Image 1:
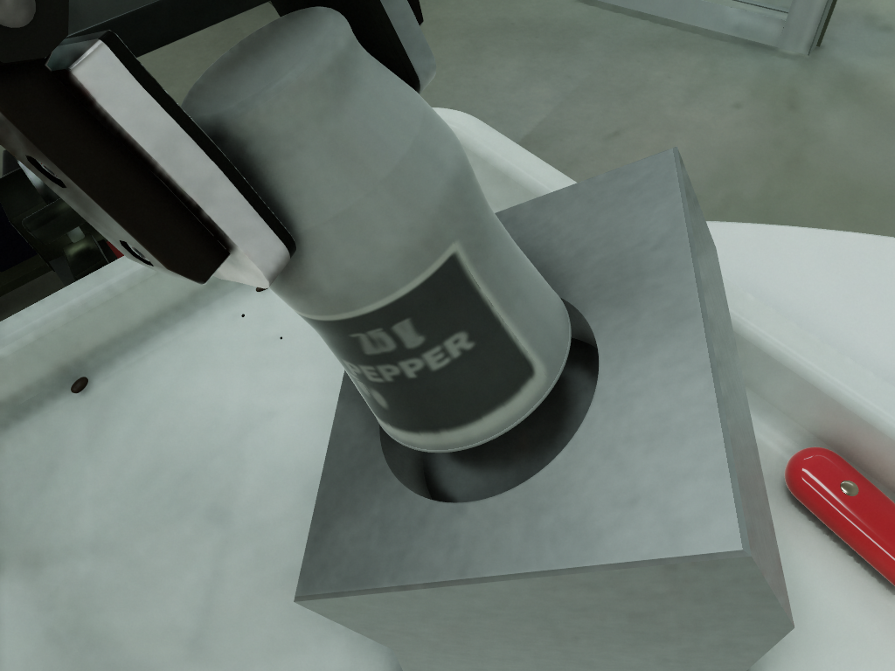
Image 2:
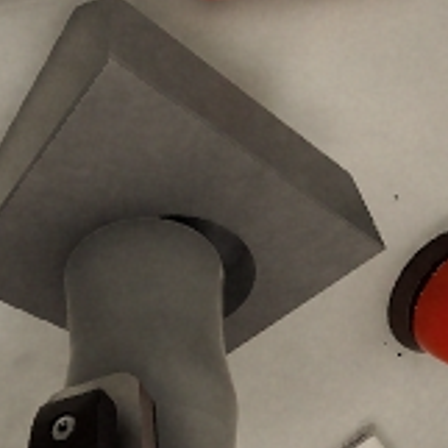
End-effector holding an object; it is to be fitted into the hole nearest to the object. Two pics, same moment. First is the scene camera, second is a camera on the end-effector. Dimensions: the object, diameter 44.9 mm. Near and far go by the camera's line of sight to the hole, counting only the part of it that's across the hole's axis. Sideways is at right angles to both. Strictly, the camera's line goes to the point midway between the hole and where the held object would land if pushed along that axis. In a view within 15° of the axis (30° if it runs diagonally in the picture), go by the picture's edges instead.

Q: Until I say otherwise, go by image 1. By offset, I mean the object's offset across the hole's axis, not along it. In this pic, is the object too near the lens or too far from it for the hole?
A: Too far
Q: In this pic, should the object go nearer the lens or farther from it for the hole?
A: Nearer
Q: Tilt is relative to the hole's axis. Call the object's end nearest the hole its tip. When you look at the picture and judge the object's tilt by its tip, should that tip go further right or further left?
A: The tip should go further right.
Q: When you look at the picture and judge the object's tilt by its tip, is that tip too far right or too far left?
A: The tip is too far left.
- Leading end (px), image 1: [465, 355]
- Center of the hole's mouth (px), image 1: [481, 387]
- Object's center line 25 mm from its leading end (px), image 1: [407, 275]
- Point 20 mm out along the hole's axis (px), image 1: [429, 329]
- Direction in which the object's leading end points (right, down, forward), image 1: [0.44, 0.60, 0.67]
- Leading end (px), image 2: [143, 282]
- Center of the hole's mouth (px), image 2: [169, 281]
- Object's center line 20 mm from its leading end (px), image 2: [145, 335]
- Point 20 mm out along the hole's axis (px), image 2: [172, 336]
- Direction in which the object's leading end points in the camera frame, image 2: [0.01, -0.66, 0.75]
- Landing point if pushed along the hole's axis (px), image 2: [143, 276]
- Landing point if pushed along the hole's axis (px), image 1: [471, 361]
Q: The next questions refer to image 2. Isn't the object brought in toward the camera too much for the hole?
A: Yes
